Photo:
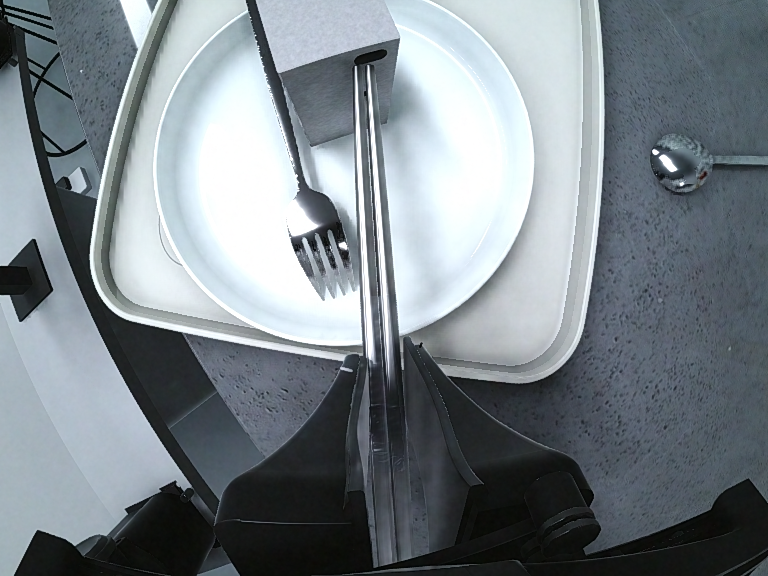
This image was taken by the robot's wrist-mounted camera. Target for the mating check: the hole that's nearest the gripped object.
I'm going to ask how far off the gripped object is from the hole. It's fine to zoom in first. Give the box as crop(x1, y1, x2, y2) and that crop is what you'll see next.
crop(310, 20, 450, 160)
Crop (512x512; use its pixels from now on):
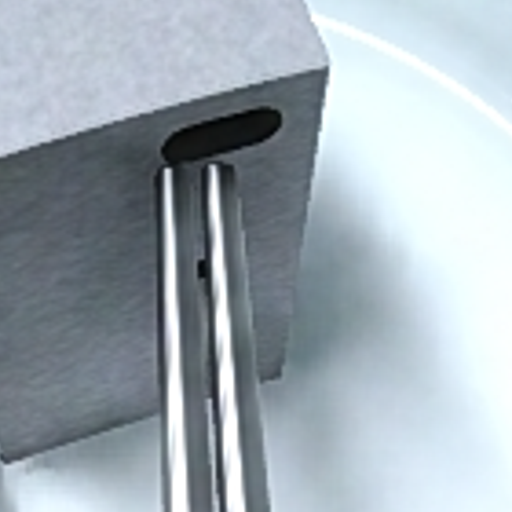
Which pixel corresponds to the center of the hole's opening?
(222,135)
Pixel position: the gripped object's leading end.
(195,168)
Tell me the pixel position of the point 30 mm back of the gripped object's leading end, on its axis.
(214,479)
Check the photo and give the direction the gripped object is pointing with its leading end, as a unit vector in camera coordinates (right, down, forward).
[-0.06, -1.00, -0.06]
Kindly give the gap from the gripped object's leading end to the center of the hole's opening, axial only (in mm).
1.7 mm
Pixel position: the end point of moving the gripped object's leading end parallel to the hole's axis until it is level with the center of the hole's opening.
(189,153)
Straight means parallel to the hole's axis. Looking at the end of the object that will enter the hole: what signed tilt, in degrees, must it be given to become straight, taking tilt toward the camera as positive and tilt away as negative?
2°
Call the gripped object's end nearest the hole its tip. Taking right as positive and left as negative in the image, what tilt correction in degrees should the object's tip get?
-15°
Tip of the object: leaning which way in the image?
Right
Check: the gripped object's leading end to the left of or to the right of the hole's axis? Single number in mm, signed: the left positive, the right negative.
3.3
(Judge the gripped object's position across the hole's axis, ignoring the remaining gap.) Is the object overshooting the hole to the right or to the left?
left
